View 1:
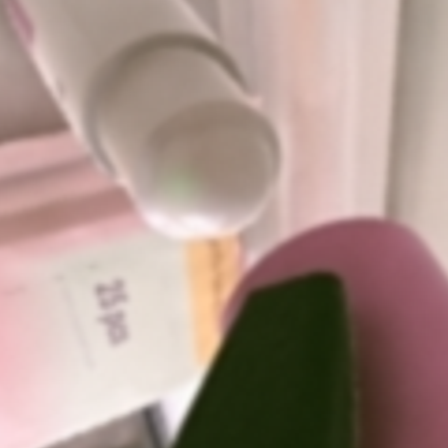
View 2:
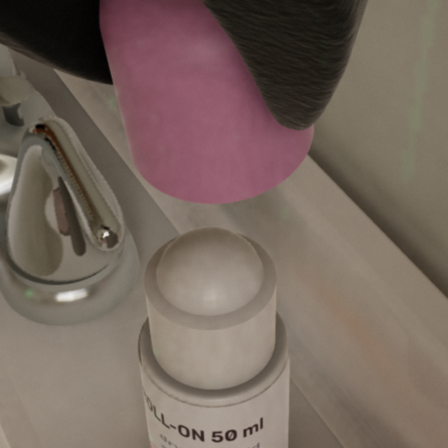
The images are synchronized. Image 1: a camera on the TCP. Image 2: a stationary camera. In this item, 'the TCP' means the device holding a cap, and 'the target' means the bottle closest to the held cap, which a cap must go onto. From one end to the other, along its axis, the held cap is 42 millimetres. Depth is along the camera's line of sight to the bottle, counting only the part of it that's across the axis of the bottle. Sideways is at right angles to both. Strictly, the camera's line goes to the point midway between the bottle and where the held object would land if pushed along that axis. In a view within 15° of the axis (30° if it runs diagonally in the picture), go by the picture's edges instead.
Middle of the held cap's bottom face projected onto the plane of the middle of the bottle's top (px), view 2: (224,239)

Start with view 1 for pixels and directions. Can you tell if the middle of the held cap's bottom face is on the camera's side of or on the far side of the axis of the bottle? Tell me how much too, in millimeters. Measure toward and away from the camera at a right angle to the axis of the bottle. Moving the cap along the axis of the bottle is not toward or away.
2.2 mm to the far side

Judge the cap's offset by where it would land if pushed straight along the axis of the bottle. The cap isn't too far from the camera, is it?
Yes, it is.
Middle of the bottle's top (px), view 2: (208,244)

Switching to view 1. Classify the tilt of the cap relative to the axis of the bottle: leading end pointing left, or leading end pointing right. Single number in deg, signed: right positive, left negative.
+7

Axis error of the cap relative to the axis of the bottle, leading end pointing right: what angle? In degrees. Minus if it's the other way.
+7
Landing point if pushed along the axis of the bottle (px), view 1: (252,203)
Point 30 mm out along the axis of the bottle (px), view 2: (202,143)
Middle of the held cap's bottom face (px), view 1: (330,309)

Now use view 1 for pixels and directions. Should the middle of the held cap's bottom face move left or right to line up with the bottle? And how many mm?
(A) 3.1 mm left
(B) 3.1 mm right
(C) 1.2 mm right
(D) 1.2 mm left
A
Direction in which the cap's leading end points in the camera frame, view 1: [-0.37, -0.70, 0.61]
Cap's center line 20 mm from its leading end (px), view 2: (209,58)
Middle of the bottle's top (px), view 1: (233,206)
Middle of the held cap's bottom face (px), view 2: (220,133)
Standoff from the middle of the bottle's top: 31.5 mm
